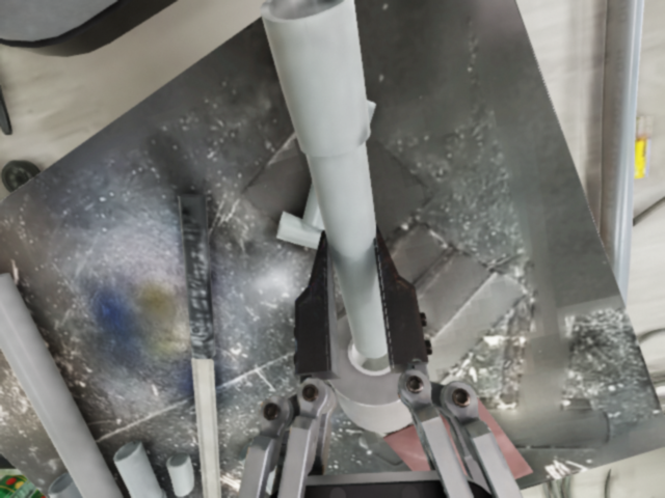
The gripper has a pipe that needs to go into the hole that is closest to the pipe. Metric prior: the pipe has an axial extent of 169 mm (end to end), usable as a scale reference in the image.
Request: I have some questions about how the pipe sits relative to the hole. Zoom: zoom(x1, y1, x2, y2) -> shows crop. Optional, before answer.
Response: zoom(250, 220, 430, 400)
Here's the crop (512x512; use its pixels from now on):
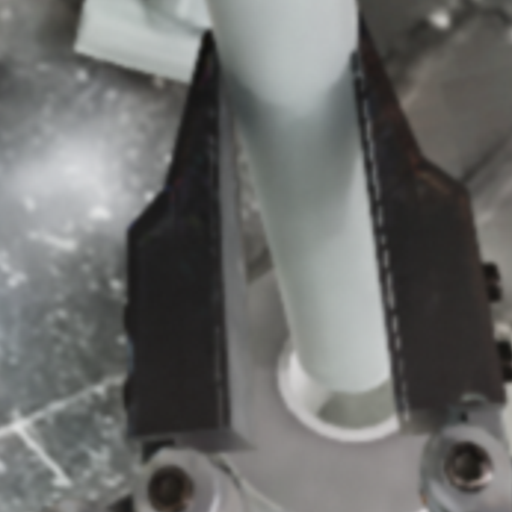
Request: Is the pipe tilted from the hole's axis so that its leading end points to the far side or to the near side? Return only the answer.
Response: Near side
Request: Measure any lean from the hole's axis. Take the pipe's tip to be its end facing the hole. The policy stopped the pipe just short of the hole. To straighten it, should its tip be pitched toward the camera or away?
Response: Its tip should be pitched away from the camera.
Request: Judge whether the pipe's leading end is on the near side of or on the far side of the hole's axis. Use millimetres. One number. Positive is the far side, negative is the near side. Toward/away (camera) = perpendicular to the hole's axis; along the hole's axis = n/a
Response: -0.9
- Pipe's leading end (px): (346, 350)
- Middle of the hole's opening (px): (350, 371)
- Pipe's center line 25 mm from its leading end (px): (332, 280)
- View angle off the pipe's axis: 31°
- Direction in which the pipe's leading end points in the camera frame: [0.18, 0.72, 0.67]
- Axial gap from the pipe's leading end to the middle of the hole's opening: 11.7 mm
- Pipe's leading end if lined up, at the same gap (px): (345, 346)
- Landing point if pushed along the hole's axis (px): (351, 374)
